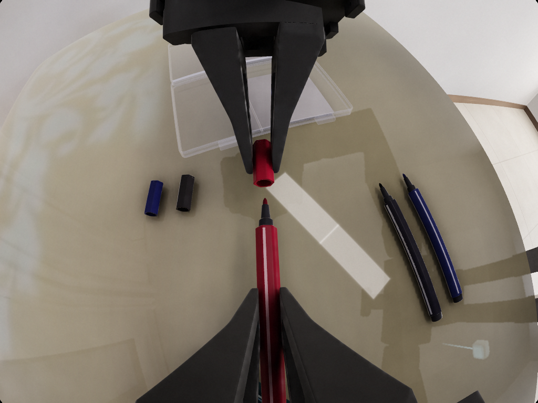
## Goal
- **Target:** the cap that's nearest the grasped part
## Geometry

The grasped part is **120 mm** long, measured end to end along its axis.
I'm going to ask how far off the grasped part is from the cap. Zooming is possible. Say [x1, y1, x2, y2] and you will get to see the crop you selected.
[210, 170, 310, 270]
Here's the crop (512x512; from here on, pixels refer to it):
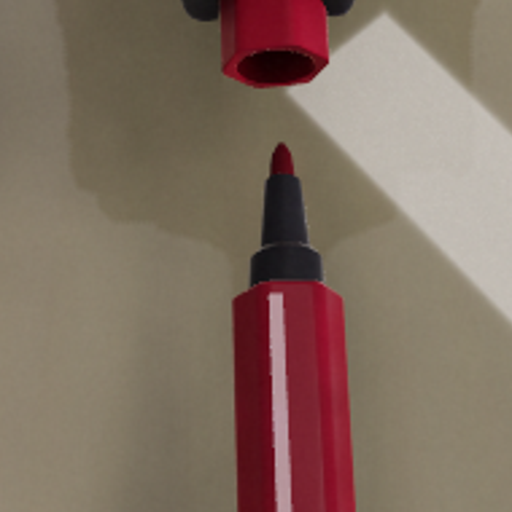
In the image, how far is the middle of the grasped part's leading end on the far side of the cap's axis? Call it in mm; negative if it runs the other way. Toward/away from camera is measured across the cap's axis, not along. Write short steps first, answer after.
Leading end at [281, 142], cap at [275, 67]
Gap along the axis ≈ 7.6 mm
Pushed straight in, it lands at [278, 77]
Its miss has a component of 9.9 px to the far side
Scale that way ≈ 3.93 px/mm
Offset = 9.9 / 3.93 = 2.5 mm
Answer: 2.5
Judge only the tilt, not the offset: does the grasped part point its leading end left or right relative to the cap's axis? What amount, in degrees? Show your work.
Leading end at [281, 142]
30 mm back along its center line: [292, 418]
If it were straight, that would be at [294, 424]
The difference has a component of 1.7 px left
At about 10.32 px/mm, that's 1.7 / 10.32 = 0.2 mm
Its tail end leans asin(0.2 / 30) = 0° that way
Answer: 0 deg
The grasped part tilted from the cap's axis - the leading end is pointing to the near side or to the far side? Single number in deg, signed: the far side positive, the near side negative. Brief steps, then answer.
Leading end at [281, 142]
30 mm back along its center line: [292, 418]
If it were straight, that would be at [294, 424]
The difference has a component of 4.8 px to the near side
At about 1.43 px/mm, that's 4.8 / 1.43 = 3.4 mm
Its tail end leans asin(3.4 / 30) = 7° that way, so its leading end points to the far side
Answer: 7
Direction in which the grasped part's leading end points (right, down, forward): [-0.04, -0.89, 0.46]
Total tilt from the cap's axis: 6 deg
